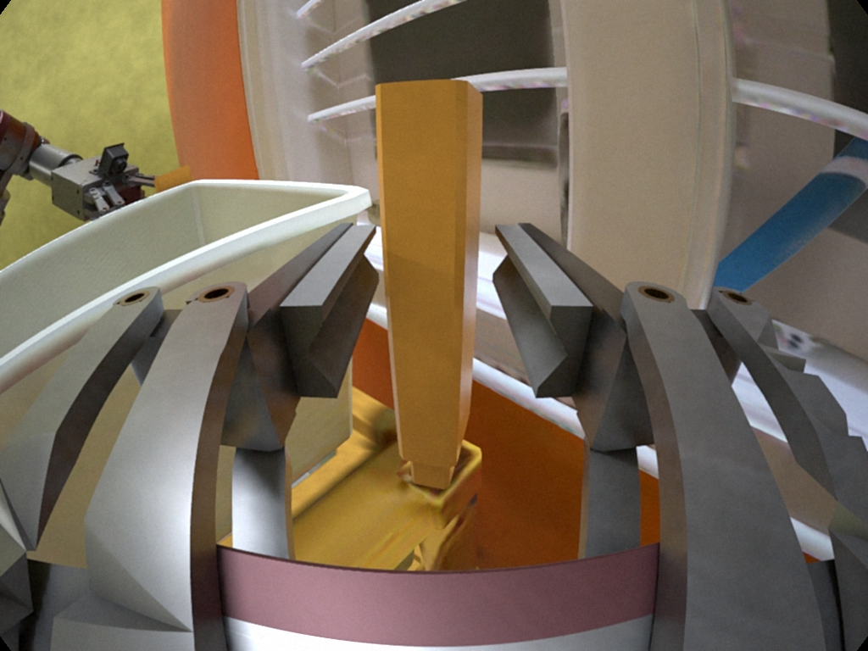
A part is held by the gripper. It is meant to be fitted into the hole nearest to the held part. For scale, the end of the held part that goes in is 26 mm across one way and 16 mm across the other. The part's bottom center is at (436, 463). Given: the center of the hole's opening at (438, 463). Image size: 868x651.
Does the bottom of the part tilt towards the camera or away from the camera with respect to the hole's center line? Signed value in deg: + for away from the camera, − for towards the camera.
-0.6
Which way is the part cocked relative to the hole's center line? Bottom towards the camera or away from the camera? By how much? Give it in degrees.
Towards, 0.6°
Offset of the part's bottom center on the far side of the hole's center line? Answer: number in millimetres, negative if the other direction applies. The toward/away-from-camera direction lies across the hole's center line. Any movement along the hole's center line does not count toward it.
-5.0
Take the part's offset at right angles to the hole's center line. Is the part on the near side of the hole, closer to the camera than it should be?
Yes
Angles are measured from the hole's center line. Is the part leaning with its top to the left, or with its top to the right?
Top to the right
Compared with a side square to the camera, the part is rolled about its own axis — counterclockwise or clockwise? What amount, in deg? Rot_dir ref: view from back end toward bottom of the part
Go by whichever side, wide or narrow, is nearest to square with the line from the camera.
Clockwise, 13.6°
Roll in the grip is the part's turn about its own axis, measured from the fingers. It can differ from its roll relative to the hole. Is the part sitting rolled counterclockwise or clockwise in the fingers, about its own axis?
Clockwise
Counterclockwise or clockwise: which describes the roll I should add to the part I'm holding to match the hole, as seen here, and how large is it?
Clockwise, 26.1°.
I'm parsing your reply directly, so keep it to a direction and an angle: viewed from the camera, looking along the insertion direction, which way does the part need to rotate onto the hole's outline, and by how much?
clockwise 26.1°
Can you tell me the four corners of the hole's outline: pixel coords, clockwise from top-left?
(405, 472), (442, 437), (471, 452), (434, 491)
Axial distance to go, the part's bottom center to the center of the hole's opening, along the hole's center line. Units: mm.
6.3 mm
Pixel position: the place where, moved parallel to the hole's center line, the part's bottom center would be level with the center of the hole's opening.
(437, 471)
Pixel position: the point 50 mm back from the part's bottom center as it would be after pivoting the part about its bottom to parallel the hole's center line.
(425, 374)
